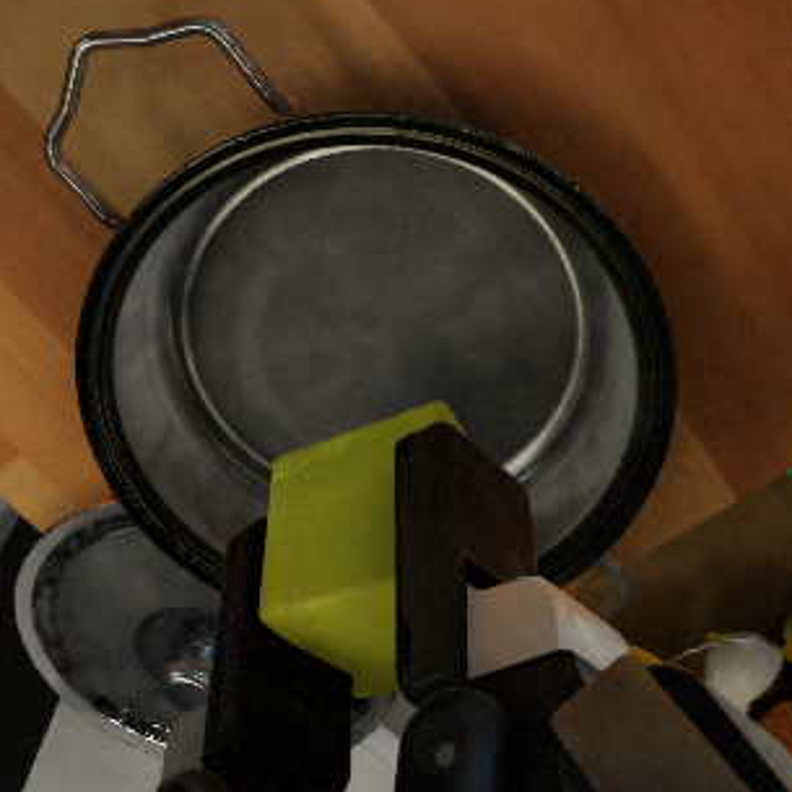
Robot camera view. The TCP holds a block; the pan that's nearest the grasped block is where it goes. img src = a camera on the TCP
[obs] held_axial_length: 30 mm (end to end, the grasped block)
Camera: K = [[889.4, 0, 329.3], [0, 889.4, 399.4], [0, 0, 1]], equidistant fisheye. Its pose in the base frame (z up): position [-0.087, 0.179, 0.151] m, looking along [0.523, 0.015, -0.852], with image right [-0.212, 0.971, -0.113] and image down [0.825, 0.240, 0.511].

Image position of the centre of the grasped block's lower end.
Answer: (397, 480)
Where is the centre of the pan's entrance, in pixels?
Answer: (369, 420)
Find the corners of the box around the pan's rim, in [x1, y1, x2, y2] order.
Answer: [85, 127, 666, 630]
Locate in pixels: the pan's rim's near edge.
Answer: (397, 125)
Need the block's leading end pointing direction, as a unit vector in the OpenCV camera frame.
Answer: [0.04, -0.71, 0.70]
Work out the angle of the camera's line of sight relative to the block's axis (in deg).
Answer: 51°
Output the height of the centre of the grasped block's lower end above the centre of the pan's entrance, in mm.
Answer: 8 mm
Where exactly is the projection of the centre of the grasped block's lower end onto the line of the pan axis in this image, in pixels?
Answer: (366, 446)
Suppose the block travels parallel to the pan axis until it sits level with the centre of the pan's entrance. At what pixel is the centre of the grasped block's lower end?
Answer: (399, 453)
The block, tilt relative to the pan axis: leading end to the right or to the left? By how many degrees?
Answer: Left, 5°
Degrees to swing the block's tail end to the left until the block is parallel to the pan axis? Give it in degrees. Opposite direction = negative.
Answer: +5
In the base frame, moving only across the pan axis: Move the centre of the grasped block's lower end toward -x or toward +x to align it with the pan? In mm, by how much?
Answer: -x, 5 mm
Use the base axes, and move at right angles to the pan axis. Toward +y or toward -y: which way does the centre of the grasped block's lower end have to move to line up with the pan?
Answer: -y
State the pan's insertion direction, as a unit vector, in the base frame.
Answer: [0.00, 0.00, -1.00]
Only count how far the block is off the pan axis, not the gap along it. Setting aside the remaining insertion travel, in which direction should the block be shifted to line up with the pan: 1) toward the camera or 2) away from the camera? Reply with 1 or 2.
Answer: 1
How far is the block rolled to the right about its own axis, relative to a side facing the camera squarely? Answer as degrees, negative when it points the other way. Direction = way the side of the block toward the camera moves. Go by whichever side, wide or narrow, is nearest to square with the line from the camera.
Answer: -26
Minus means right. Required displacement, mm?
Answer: 5 mm
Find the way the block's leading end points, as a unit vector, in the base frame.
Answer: [-0.23, -0.12, -0.96]
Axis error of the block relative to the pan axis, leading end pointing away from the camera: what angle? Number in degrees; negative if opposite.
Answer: -14
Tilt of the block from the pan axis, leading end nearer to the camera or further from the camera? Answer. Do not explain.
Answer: Nearer
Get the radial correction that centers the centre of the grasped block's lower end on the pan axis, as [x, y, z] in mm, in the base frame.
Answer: [-5.0, -6.3, 0.0]
